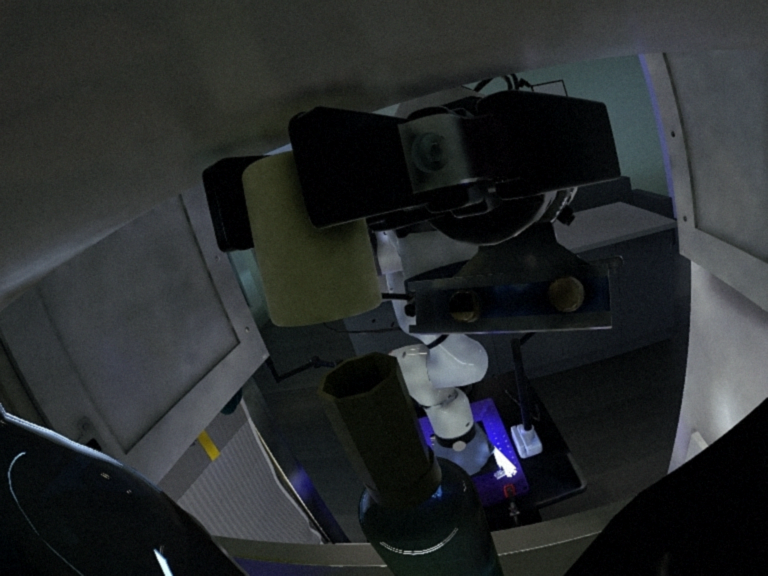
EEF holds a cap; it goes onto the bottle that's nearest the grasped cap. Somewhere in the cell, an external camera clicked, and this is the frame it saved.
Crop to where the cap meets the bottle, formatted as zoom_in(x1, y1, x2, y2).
zoom_in(190, 150, 480, 440)
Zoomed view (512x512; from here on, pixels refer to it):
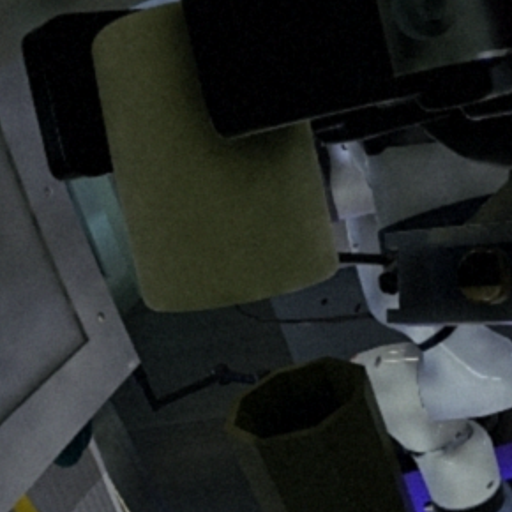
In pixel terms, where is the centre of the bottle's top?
(295, 397)
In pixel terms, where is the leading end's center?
(243, 290)
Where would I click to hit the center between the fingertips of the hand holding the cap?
(114, 72)
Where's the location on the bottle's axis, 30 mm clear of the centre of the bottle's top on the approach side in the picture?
(213, 185)
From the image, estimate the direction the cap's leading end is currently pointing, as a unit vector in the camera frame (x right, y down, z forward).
[0.17, 0.98, 0.10]
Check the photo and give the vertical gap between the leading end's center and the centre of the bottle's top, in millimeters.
16
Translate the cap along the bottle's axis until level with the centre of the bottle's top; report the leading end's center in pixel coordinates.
(285, 394)
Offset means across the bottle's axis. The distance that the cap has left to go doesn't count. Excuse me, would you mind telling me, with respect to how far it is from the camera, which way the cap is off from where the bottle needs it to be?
Too far from the camera
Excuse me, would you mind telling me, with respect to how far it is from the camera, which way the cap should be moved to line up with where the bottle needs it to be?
Nearer the camera
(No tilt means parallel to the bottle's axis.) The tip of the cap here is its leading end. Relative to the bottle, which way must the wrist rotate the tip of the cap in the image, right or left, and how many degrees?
Right, 10 degrees
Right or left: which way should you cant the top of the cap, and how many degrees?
Left, 10 degrees
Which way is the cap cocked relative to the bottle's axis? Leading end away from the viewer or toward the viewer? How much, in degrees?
10 degrees toward
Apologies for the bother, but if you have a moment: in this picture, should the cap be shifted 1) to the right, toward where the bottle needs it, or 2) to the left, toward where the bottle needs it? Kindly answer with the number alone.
1
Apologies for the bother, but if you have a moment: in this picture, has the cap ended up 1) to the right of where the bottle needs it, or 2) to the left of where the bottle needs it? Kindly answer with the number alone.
2
